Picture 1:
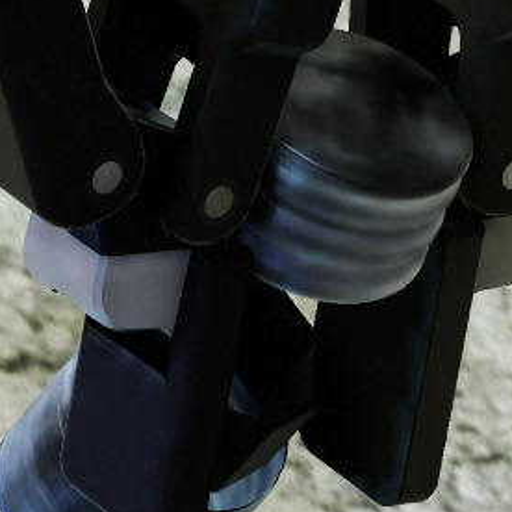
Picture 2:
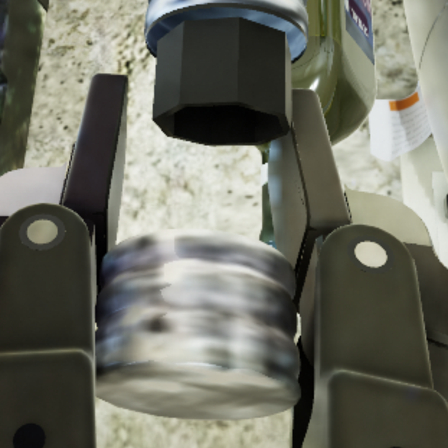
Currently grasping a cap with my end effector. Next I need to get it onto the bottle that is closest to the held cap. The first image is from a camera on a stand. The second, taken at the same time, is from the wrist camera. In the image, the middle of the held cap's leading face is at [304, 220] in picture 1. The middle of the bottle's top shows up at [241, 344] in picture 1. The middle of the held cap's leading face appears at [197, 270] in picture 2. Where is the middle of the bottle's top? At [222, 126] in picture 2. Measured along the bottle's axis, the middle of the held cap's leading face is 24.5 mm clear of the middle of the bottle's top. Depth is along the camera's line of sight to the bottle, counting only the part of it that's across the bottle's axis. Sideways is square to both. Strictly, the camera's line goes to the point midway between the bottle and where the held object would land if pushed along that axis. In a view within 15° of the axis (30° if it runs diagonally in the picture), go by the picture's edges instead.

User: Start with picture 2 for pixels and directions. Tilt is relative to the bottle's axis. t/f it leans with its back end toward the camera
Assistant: true
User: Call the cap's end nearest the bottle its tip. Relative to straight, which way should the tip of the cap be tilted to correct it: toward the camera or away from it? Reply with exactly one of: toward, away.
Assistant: toward
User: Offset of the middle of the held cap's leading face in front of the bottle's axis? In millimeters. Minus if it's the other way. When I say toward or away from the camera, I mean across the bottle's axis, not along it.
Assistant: +3
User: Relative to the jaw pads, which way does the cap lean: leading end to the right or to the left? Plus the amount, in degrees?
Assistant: 0°
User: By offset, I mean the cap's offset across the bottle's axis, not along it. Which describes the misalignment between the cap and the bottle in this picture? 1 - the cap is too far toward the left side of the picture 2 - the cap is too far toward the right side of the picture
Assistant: 1
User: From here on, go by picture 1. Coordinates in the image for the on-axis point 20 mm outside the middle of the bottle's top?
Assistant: [318, 258]
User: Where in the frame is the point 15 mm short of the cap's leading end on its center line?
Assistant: [347, 125]
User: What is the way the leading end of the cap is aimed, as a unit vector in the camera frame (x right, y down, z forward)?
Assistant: [-0.35, 0.71, 0.61]
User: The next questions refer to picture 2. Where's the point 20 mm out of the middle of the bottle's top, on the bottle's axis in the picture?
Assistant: [219, 244]
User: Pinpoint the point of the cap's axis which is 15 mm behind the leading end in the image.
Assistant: [193, 372]
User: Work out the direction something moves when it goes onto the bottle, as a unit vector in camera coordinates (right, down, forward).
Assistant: [0.06, -0.92, 0.38]
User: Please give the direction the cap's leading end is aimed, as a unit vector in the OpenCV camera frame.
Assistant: [0.06, -0.79, 0.62]
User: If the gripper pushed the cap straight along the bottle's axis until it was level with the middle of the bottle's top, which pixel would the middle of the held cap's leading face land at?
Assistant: [203, 119]
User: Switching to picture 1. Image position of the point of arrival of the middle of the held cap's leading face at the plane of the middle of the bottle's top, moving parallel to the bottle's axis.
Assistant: [209, 327]
